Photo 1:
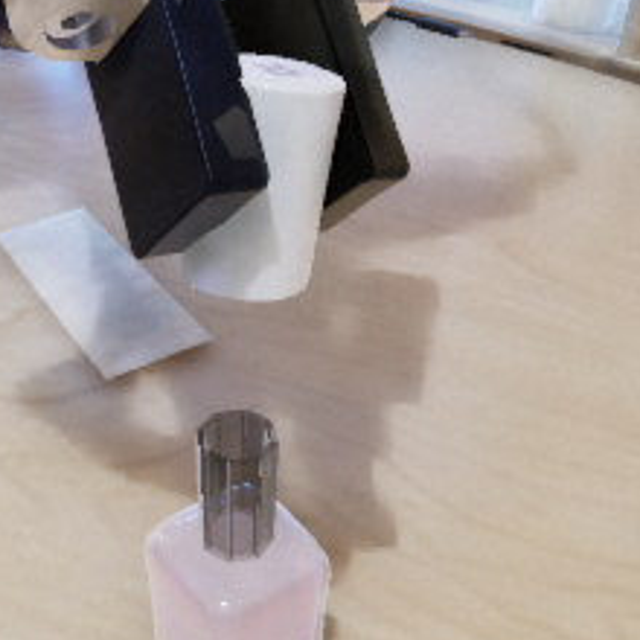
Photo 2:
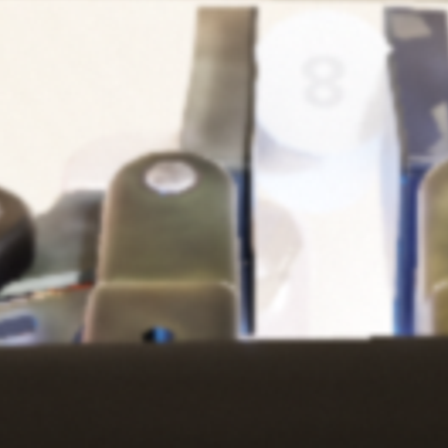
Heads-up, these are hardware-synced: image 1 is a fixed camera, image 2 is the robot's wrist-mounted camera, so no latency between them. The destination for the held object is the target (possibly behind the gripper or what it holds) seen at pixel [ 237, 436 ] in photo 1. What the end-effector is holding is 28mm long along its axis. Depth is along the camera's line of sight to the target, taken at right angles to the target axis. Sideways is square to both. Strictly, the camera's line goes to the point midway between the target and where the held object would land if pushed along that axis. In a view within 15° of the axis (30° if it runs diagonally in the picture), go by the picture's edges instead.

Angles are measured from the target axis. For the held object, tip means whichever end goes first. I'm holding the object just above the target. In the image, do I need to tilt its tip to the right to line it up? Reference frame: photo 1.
Yes

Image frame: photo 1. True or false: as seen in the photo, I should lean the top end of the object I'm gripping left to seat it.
True

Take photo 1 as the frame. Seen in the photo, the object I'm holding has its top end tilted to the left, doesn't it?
No

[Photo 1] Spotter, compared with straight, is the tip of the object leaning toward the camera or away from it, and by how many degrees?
Toward the camera, 8°

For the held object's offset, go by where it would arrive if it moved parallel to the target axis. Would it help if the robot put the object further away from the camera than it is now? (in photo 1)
Yes

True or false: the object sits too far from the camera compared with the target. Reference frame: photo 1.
False
